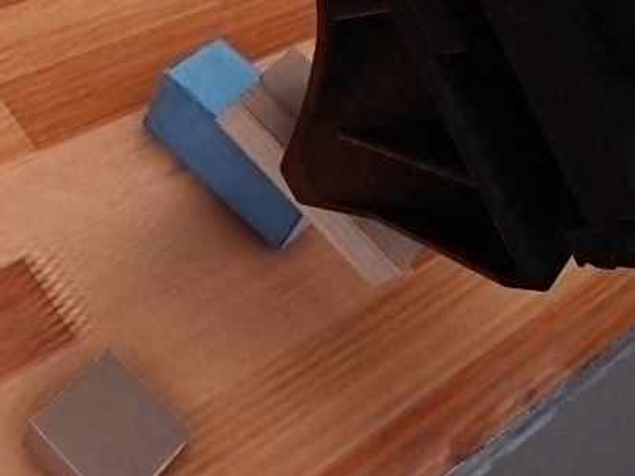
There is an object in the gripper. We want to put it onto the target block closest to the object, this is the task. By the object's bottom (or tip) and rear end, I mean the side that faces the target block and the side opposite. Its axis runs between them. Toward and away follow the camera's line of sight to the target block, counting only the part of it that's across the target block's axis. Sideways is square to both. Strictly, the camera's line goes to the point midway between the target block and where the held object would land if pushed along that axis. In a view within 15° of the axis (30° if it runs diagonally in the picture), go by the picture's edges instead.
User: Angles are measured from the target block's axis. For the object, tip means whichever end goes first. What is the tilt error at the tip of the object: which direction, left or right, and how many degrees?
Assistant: Left, 14°

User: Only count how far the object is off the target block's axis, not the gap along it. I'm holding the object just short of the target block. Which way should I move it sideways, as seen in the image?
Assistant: Left.

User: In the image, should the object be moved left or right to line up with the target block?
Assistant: Left

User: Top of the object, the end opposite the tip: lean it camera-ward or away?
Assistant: Away

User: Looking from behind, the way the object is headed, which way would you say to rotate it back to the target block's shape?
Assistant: Clockwise.

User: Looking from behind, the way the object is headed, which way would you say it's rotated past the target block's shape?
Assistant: Counterclockwise.

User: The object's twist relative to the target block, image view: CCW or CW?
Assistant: CCW

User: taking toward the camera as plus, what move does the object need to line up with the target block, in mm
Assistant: -24.8 mm

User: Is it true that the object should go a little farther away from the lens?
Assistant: Yes
